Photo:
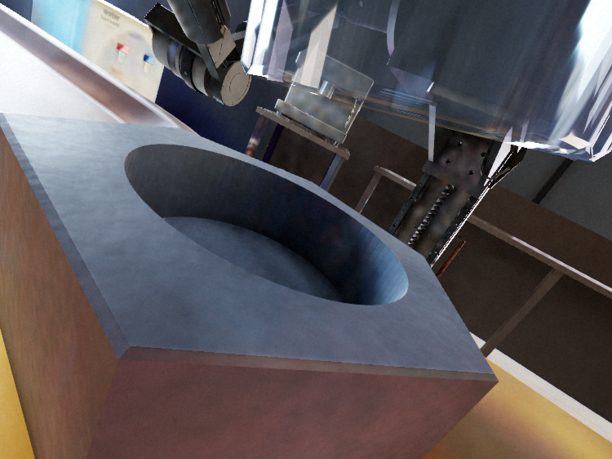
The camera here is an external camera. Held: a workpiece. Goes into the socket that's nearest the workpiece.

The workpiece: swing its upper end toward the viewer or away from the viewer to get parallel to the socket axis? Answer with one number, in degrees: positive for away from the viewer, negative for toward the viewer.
+5

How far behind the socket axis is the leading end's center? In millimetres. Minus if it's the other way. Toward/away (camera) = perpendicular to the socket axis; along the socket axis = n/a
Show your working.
Leading end at [400, 114], socket at [282, 208]
Gap along the axis ≈ 35.5 mm
Pushed straight in, it lands at [332, 235]
Its miss has a component of 1.6 px toward the viewer
Scale that way ≈ 1.02 px/mm
Offset = 1.6 / 1.02 = 1.6 mm
Answer: -1.6

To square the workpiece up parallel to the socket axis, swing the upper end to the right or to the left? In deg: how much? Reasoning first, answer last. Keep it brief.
Leading end at [400, 114]
20 mm back along its center line: [433, 17]
If it were straight, that would be at [449, 26]
The difference has a component of 19.0 px to the left
At about 4.56 px/mm, that's 19.0 / 4.56 = 4.2 mm
Its upper end leans asin(4.2 / 20) = 12° that way, so its leading end points to the right
Answer: 12 degrees right

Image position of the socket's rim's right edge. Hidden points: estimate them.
[405, 272]

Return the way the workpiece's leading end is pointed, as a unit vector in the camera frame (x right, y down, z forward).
[-0.23, 0.88, 0.41]

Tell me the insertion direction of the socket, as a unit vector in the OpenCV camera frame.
[-0.44, 0.83, 0.34]
